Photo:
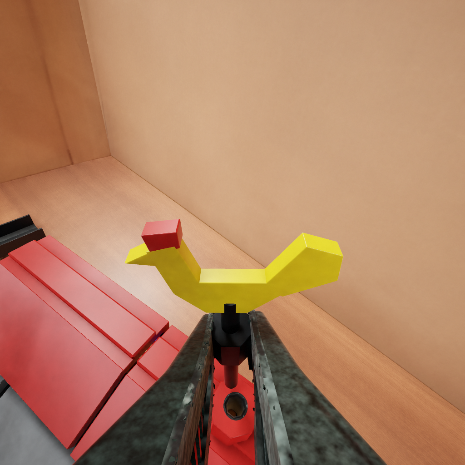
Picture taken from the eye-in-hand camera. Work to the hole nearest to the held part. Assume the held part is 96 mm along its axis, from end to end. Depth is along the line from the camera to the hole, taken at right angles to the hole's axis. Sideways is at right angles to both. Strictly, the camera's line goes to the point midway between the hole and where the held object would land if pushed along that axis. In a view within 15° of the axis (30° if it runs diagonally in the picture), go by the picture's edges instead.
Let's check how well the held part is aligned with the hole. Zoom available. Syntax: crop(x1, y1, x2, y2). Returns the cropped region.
crop(180, 360, 280, 460)
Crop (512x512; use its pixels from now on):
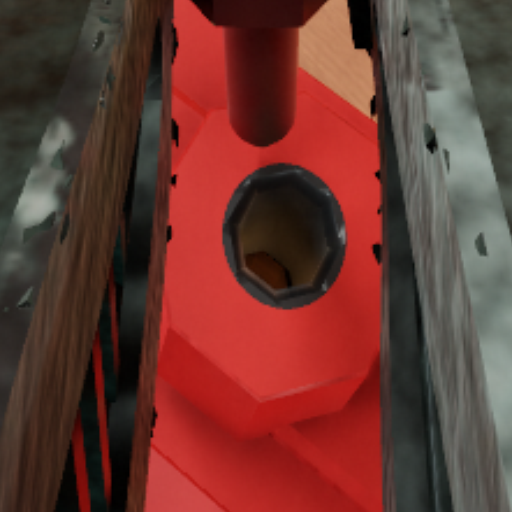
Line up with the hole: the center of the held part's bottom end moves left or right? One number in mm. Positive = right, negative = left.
4.9
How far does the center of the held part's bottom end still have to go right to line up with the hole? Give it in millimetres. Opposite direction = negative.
4.9
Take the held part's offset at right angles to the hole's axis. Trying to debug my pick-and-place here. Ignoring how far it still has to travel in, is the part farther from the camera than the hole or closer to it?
Farther
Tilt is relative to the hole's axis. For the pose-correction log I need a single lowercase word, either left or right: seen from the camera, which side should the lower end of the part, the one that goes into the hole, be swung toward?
left
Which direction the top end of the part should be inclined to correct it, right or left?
It should be inclined to the right.
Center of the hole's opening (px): (284, 233)
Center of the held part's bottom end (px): (262, 133)
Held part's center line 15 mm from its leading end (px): (261, 66)
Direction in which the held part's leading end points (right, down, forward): [0.00, 0.75, 0.66]
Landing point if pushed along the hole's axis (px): (258, 143)
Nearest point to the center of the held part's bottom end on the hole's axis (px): (288, 224)
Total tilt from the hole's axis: 7°
